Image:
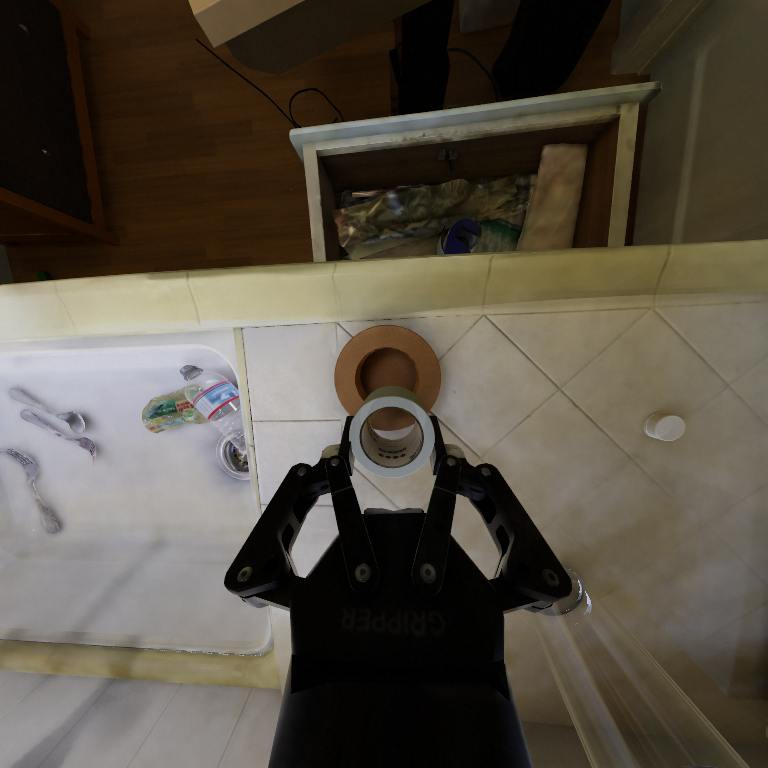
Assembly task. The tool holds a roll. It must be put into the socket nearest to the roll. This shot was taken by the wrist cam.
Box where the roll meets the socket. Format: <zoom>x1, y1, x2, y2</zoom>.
<zoom>250, 310, 500, 560</zoom>
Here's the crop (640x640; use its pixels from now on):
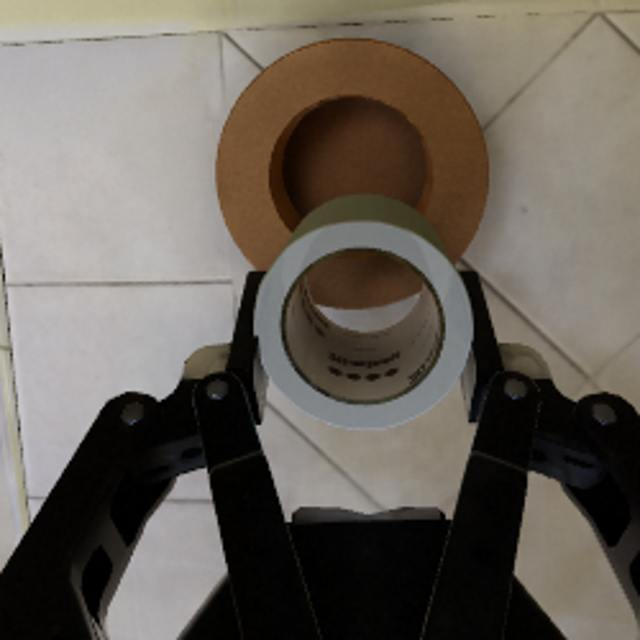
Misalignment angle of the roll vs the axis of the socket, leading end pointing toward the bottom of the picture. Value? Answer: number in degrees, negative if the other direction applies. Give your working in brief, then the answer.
Leading end at [364, 276]
30 mm back along its center line: [363, 305]
If it were straight, that would be at [362, 306]
The difference has a component of 1.2 px toward the top of the picture
At about 3.33 px/mm, that's 1.2 / 3.33 = 0.4 mm
Its tail end leans asin(0.4 / 30) = 1° that way, so its leading end points toward the bottom of the picture
=> 1
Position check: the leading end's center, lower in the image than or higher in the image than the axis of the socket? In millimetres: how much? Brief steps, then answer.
Leading end at [364, 276], socket at [350, 178]
Gap along the axis ≈ 12.0 mm
Pushed straight in, it lands at [365, 266]
Its miss has a component of 87.8 px toward the bottom of the picture
Scale that way ≈ 2.75 px/mm
Offset = 87.8 / 2.75 = 31.9 mm
=> Lower, 31.9 mm
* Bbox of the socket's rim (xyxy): [269, 95, 432, 258]
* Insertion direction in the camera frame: [0.07, -0.14, 0.99]
